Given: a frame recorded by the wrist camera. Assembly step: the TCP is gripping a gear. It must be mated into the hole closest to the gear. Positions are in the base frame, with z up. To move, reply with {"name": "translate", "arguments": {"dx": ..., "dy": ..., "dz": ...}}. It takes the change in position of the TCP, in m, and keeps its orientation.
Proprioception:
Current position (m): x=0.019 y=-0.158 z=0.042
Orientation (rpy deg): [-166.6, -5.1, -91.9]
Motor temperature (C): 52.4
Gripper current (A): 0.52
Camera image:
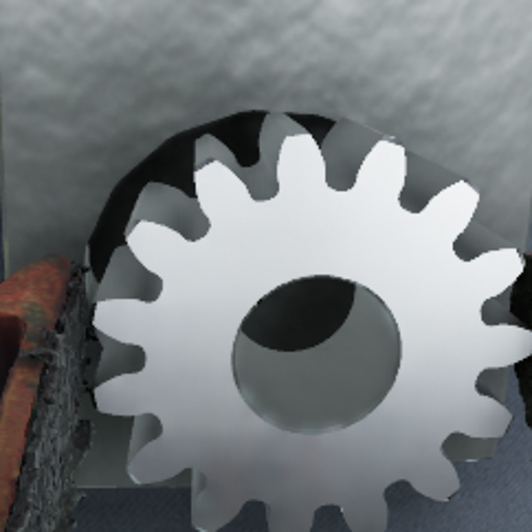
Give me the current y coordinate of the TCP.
-0.158 m

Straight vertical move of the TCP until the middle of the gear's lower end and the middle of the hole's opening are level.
{"name": "translate", "arguments": {"dx": 0.000, "dy": 0.000, "dz": -0.006}}
